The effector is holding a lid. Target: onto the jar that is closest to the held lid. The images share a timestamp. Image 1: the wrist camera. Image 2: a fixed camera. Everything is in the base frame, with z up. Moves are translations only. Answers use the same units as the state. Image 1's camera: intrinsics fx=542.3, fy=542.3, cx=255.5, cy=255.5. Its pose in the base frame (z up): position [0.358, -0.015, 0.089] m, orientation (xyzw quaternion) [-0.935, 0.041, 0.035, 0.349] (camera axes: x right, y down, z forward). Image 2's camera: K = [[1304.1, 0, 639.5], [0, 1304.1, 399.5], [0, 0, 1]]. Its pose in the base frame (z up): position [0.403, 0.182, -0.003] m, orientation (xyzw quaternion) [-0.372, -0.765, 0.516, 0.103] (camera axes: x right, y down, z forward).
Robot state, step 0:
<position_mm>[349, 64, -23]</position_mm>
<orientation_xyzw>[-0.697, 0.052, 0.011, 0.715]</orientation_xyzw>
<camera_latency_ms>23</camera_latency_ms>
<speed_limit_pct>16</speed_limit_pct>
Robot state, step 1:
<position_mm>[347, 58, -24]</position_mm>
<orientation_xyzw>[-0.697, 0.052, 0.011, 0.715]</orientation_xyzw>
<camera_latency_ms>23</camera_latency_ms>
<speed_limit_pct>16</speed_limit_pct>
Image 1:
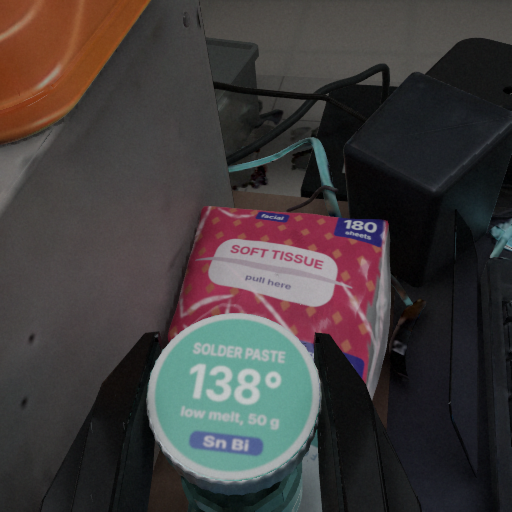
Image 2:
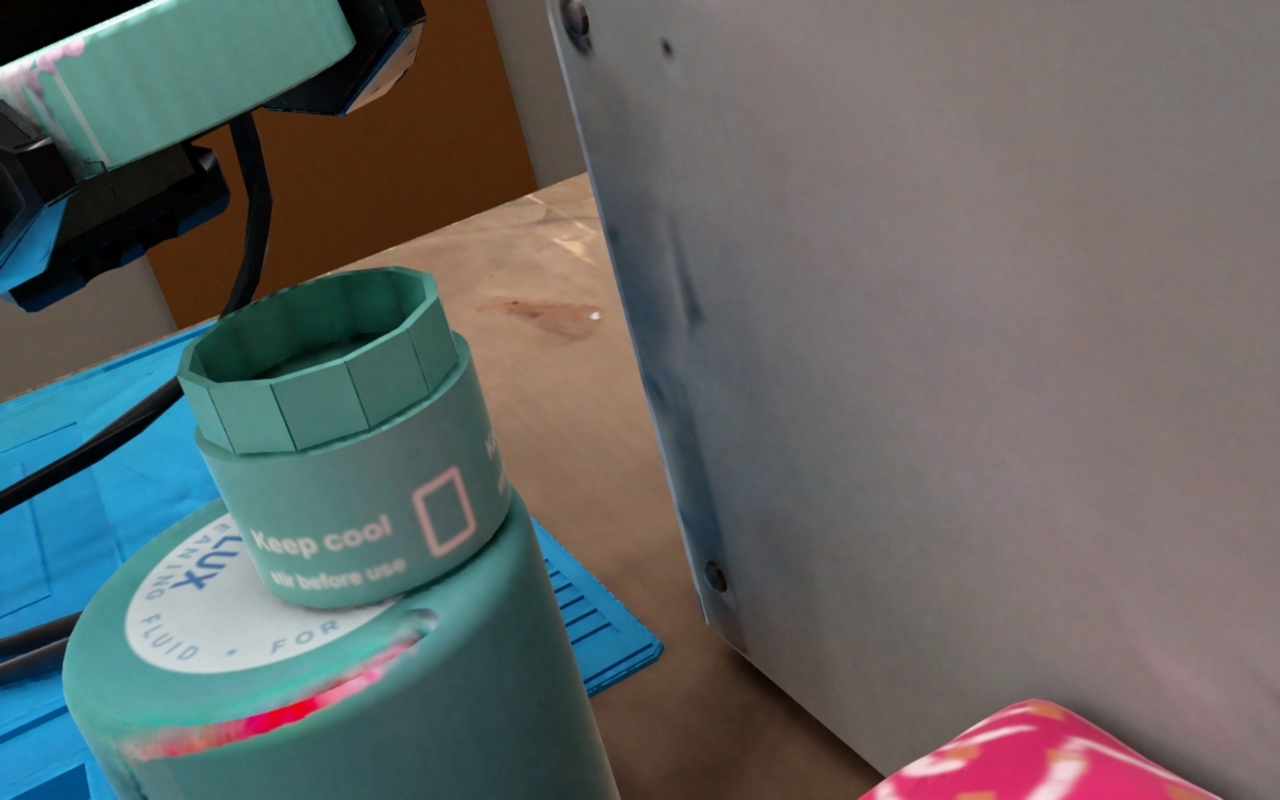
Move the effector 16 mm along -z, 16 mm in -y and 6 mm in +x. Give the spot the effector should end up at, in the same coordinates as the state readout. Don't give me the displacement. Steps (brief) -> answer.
Now at [347, 58, -24]
Move by [6, -16, -16]
x: 347 + 6 = 353
y: 58 - 16 = 42
z: -24 - 16 = -40
=> [353, 42, -40]

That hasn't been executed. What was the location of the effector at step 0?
[349, 64, -23]
